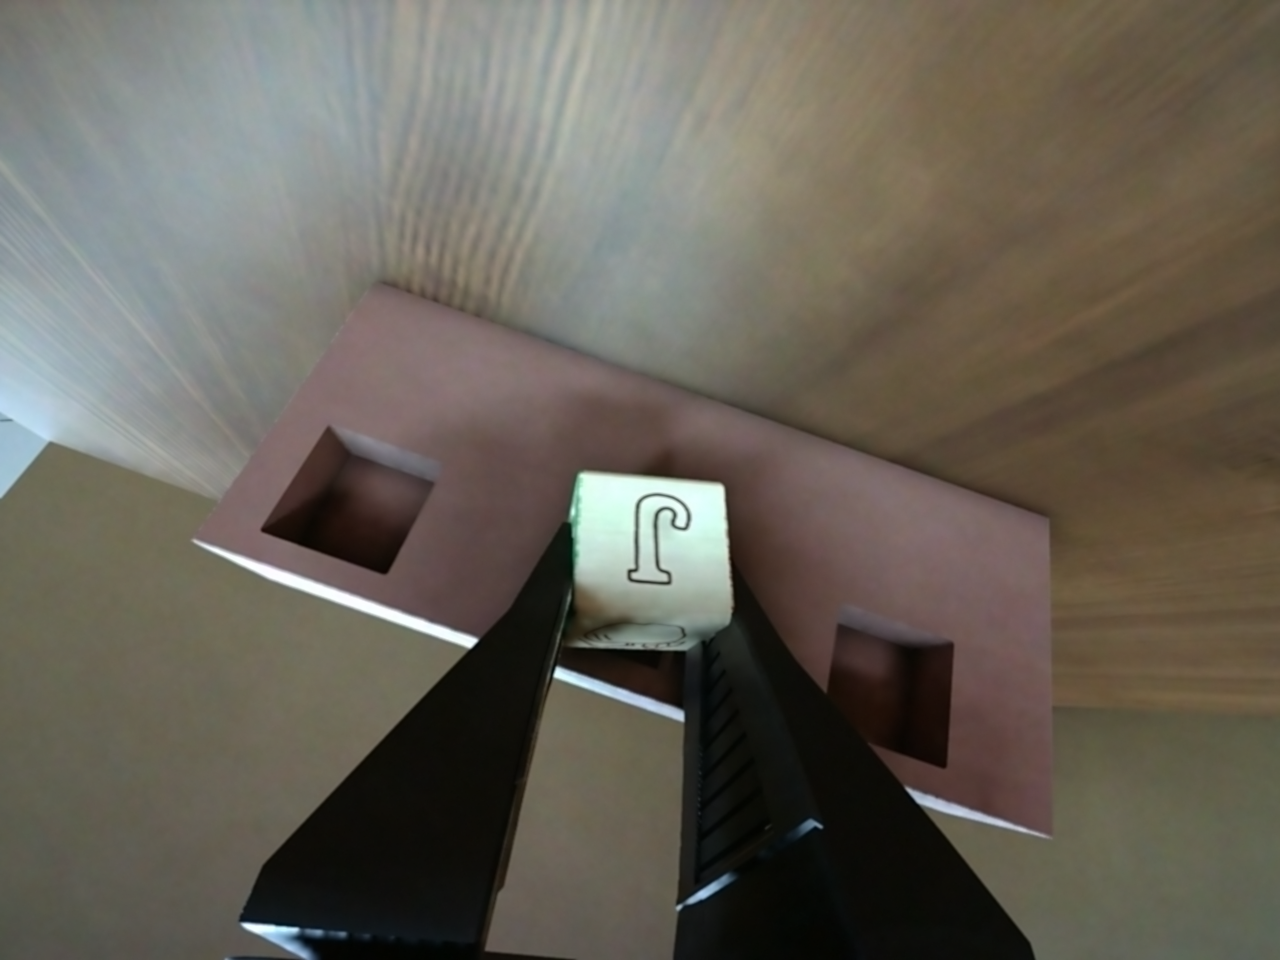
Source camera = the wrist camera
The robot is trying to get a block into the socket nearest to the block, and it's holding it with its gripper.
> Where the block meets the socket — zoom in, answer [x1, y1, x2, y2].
[430, 450, 750, 770]
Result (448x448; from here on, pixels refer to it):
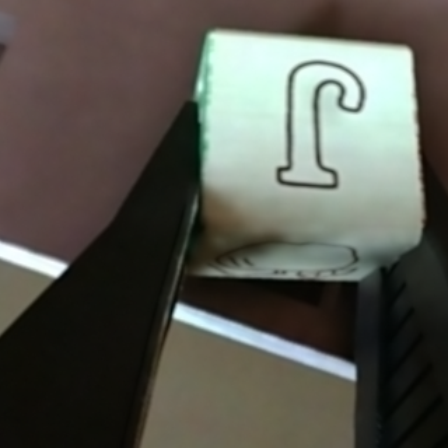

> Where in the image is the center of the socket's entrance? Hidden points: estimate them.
(273, 195)

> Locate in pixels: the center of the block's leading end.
(276, 189)

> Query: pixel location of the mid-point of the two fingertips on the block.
(297, 145)

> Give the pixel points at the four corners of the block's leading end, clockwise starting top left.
(192, 102), (359, 114), (367, 282), (181, 276)

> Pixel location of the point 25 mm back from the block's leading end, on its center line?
(308, 139)

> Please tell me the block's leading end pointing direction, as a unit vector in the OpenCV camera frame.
[-0.20, 0.45, 0.87]

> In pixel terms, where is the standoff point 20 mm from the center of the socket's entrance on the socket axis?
(289, 167)

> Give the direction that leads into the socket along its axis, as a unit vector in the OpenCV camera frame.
[-0.14, 0.39, 0.91]

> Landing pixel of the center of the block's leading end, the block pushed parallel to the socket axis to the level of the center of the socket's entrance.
(273, 194)

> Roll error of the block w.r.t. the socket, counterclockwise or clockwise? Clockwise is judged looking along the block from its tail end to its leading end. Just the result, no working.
Counterclockwise

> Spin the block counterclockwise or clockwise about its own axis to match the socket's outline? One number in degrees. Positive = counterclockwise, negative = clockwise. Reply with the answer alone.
-17

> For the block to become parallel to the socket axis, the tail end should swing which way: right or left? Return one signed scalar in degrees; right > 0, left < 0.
-3

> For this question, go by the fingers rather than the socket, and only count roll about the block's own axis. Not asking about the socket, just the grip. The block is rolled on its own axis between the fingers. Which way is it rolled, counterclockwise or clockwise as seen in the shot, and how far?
Counterclockwise, 7°

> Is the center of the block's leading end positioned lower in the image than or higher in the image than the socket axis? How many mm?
Higher, 0.1 mm

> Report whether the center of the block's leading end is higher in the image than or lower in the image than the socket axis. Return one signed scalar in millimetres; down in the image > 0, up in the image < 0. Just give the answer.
-0.1

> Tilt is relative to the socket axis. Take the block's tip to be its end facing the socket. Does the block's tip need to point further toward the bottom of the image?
No

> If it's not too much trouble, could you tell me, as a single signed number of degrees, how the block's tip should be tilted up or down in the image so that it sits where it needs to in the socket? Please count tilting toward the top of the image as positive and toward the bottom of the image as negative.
+4°
